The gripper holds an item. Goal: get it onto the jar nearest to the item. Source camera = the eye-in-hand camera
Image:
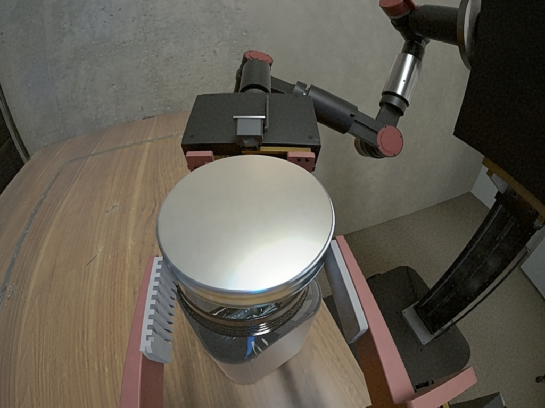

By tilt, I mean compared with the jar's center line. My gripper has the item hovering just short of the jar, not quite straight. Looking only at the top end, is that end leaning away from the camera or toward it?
Toward the camera.
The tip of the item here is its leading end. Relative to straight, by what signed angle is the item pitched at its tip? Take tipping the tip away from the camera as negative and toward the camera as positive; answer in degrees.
-7°
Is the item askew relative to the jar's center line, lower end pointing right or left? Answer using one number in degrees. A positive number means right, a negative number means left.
3
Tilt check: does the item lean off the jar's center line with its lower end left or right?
right
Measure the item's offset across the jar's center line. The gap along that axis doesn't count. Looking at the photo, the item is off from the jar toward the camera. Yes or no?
No
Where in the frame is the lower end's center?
[246, 229]
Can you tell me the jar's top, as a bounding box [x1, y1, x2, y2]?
[173, 210, 311, 321]
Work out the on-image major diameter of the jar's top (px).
139 px
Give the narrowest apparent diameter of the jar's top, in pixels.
111 px
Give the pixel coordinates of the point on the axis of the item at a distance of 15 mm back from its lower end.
[243, 208]
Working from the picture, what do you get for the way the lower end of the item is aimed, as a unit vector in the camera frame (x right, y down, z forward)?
[0.00, 0.69, 0.73]
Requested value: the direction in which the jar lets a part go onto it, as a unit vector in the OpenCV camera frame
[-0.03, 0.77, 0.63]
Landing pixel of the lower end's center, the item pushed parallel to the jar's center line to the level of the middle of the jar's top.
[247, 252]
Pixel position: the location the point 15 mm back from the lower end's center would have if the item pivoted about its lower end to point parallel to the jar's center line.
[245, 205]
